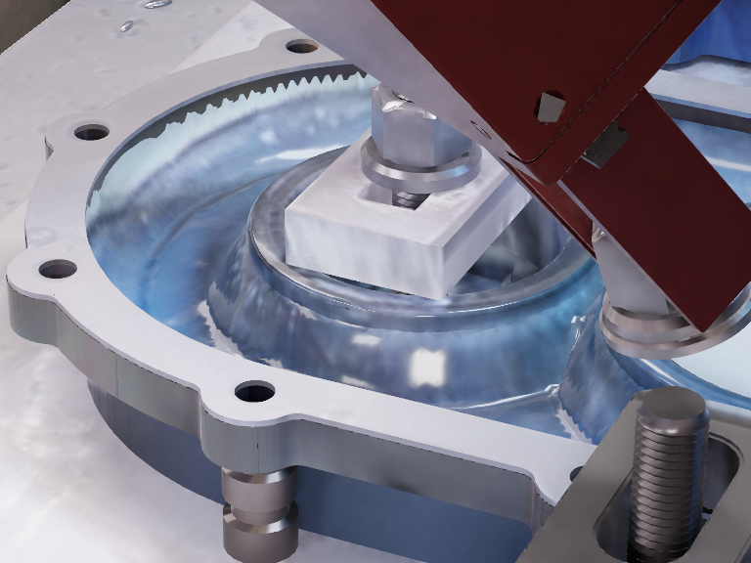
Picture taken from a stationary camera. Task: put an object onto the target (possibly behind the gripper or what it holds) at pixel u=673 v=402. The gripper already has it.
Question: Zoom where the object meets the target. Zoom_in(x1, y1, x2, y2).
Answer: zoom_in(501, 230, 751, 480)
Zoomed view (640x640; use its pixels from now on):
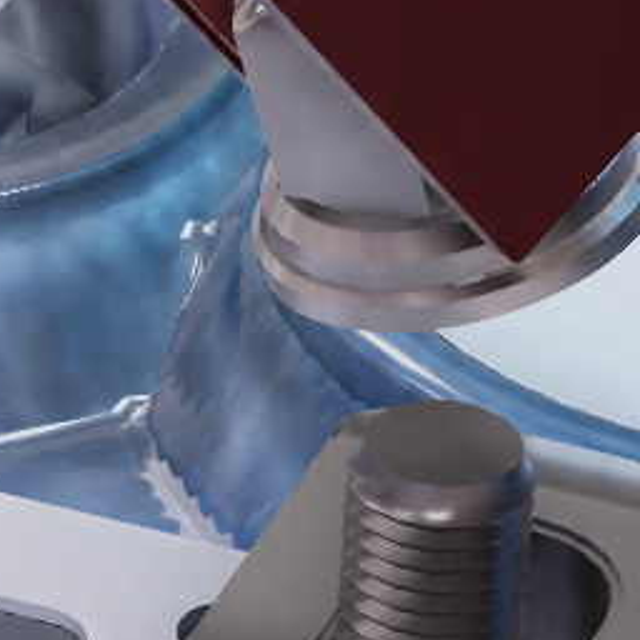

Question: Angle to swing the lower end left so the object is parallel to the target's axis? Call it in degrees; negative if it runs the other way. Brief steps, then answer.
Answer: Lower end at (461, 210)
10 mm back along its center line: (430, 102)
If it were straight, that would be at (470, 97)
The difference has a component of 39.0 px left
At about 13.28 px/mm, that's 39.0 / 13.28 = 2.9 mm
Its top leans asin(2.9 / 10) = 17° that way, so its lower end points right
Answer: 17

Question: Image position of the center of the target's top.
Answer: (442, 442)

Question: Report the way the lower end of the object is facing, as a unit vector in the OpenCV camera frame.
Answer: [0.29, 0.83, 0.48]

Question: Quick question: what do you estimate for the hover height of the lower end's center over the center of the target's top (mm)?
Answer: 21.2 mm
